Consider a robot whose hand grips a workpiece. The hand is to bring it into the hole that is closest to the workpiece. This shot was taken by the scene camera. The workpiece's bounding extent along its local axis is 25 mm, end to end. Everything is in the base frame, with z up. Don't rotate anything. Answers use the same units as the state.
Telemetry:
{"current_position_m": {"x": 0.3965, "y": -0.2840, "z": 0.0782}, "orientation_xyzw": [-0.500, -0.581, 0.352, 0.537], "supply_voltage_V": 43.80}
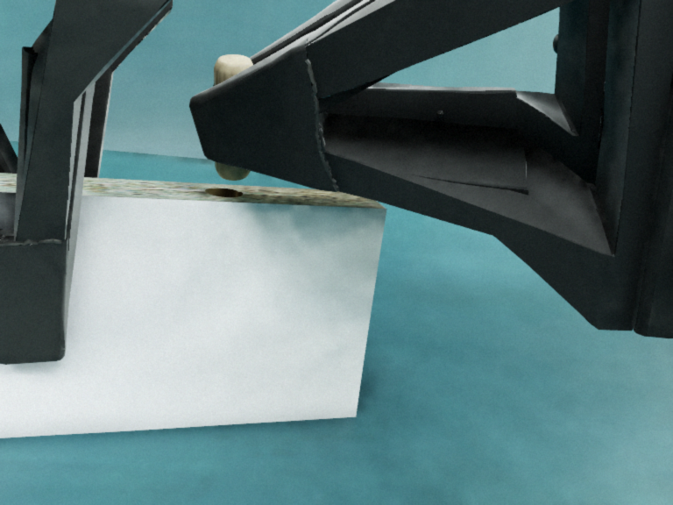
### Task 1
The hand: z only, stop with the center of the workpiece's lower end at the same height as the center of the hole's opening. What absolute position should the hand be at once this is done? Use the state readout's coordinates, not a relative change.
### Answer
{"x": 0.3965, "y": -0.2840, "z": 0.0739}
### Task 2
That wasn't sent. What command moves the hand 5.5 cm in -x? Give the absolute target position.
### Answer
{"x": 0.3415, "y": -0.2840, "z": 0.0782}
